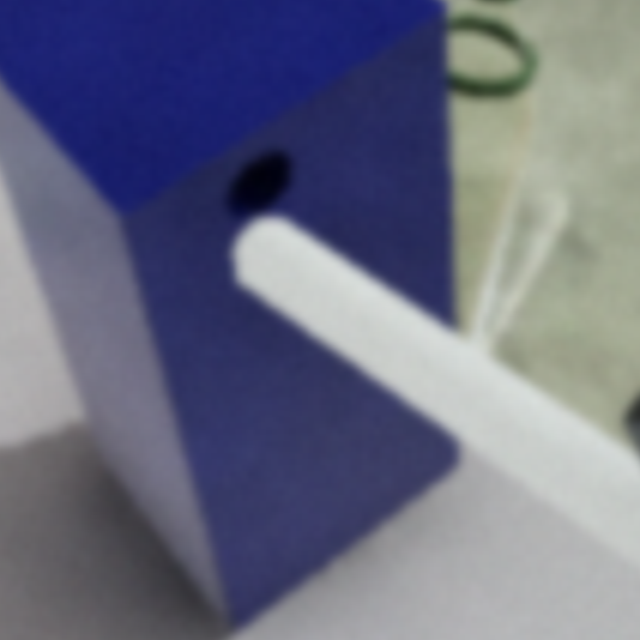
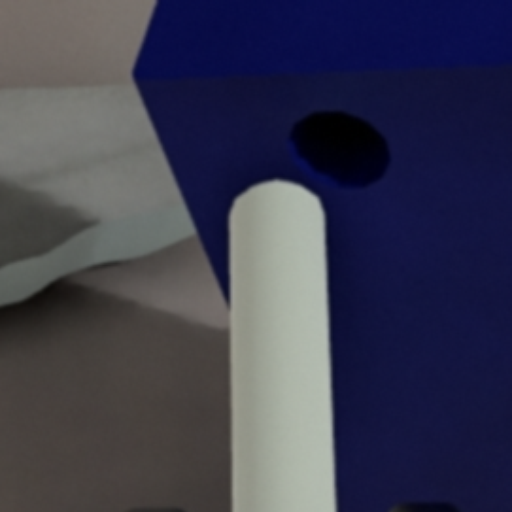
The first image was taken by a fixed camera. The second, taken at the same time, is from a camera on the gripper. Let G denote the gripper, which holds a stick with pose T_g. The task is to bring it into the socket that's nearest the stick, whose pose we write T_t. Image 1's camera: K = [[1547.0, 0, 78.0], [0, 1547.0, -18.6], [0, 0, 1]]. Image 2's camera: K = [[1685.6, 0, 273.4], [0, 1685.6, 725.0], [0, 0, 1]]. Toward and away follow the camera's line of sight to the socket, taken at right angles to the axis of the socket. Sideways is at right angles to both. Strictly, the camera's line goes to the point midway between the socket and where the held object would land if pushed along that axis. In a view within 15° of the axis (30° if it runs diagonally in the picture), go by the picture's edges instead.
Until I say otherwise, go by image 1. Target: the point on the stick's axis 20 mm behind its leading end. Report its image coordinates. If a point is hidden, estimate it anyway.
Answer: (430, 367)
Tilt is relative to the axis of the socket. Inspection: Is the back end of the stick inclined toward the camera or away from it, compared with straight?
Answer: The back end is inclined 9° away from the camera.
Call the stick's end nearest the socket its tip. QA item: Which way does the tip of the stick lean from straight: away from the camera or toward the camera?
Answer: The tip leans 9° toward the camera.
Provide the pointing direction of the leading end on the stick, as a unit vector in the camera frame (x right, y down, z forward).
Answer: [-0.71, -0.44, 0.54]
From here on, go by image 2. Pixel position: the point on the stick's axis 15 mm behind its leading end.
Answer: (280, 365)
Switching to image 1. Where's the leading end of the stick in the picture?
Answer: (247, 240)
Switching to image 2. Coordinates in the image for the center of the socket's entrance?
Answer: (339, 151)
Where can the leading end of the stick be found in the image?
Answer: (276, 198)
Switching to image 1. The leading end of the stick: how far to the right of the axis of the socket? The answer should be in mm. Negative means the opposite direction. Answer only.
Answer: -4
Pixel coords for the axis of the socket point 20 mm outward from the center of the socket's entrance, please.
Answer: (402, 328)
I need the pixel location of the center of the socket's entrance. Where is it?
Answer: (259, 185)
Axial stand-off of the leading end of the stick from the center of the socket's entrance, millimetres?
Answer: 4 mm
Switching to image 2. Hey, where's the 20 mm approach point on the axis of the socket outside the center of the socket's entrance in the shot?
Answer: (279, 367)
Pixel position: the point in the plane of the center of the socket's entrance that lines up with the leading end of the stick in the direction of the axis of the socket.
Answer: (287, 161)
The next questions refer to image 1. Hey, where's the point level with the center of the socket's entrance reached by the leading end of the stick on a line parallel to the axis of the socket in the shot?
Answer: (223, 215)
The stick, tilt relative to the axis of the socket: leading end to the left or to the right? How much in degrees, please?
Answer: 11 degrees left
